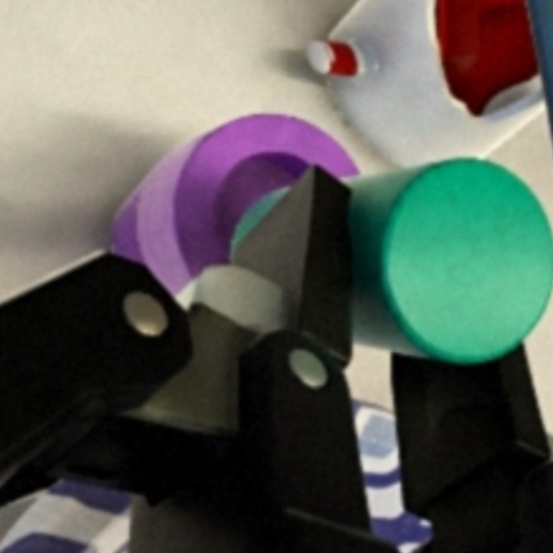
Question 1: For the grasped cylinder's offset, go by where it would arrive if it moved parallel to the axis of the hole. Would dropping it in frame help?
No
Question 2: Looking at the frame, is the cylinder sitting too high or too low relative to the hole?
Too low
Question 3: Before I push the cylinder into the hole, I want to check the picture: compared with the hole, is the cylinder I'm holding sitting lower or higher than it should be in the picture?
lower
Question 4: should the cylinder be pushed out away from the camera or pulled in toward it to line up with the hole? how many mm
pushed out away from the camera, 4.8 mm
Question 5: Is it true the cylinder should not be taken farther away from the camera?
No
